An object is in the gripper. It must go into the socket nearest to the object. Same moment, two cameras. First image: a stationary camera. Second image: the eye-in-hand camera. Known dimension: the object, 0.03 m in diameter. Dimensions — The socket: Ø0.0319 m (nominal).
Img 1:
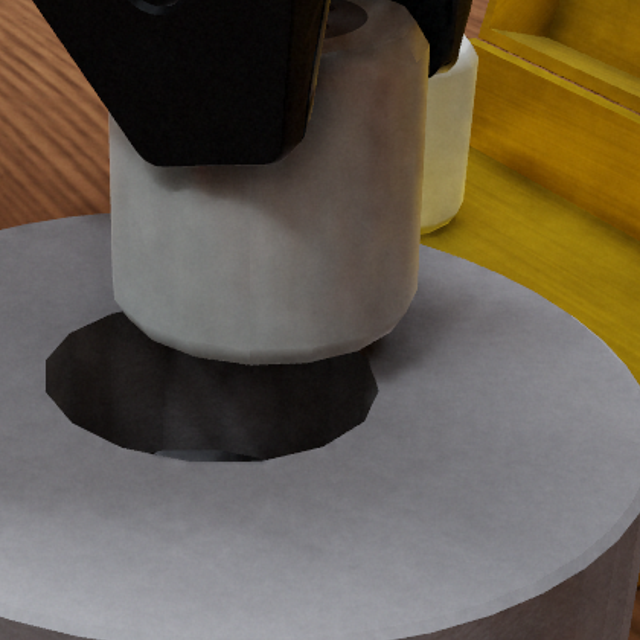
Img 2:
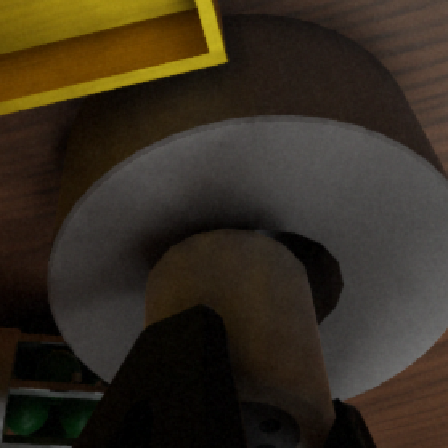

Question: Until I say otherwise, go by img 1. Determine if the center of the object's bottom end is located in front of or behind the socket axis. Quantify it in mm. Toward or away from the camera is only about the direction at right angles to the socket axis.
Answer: behind, 9.1 mm
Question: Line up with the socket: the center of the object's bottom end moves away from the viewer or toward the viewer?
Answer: toward
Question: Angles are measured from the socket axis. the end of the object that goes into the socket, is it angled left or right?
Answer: right
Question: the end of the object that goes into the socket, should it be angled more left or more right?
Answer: left
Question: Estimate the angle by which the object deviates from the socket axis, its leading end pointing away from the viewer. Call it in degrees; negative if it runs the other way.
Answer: -0.9
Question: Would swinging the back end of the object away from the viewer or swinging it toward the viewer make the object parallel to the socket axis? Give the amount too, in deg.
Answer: toward, 0.9°
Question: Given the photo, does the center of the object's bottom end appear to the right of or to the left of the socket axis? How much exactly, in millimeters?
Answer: right, 4.8 mm
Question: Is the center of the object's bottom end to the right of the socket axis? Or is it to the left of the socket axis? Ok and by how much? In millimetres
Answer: right, 4.8 mm
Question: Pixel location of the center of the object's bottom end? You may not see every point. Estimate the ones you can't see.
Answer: (262, 304)
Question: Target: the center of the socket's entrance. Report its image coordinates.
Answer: (210, 375)
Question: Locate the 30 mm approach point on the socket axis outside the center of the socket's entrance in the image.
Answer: (222, 81)
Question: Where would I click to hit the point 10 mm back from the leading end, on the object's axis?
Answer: (263, 212)
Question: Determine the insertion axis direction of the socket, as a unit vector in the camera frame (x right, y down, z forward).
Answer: [-0.02, 0.92, 0.40]
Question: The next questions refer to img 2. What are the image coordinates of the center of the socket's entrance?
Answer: (261, 290)
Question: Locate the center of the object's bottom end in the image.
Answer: (226, 280)
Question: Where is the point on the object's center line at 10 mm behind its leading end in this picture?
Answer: (229, 326)
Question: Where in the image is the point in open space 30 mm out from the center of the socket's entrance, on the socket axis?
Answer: (286, 437)
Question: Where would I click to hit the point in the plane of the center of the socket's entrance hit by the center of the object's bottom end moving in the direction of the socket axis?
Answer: (224, 266)
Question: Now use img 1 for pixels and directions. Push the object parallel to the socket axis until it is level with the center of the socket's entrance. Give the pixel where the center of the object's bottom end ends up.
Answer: (260, 335)
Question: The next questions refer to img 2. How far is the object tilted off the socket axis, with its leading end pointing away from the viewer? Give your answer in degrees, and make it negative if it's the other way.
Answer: -1.7
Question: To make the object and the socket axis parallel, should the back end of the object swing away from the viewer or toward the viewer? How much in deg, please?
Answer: toward, 1.7°
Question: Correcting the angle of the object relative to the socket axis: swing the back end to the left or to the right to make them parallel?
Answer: right
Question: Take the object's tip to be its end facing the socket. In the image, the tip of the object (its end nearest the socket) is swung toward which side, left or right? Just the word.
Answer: right
